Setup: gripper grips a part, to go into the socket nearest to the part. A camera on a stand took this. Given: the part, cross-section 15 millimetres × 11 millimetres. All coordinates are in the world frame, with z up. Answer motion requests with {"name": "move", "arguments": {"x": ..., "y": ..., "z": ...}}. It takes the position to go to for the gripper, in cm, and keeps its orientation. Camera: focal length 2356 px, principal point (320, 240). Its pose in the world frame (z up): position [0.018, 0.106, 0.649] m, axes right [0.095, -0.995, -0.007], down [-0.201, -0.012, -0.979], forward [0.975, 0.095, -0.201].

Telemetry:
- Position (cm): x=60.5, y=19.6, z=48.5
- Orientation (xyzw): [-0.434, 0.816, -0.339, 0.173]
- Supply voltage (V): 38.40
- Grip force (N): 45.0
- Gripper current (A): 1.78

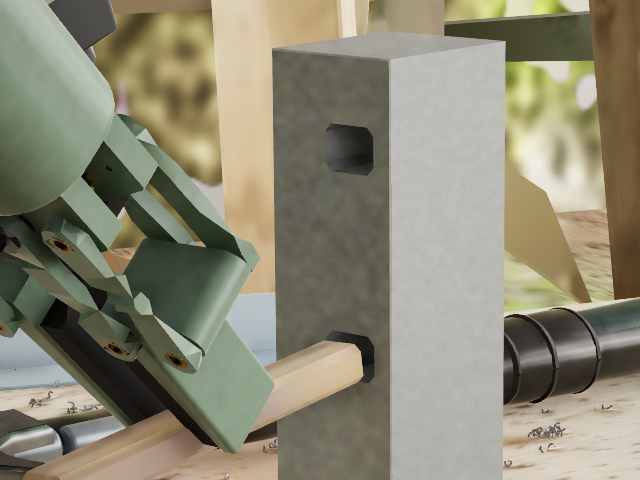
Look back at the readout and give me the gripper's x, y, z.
x=60.5, y=19.6, z=48.5
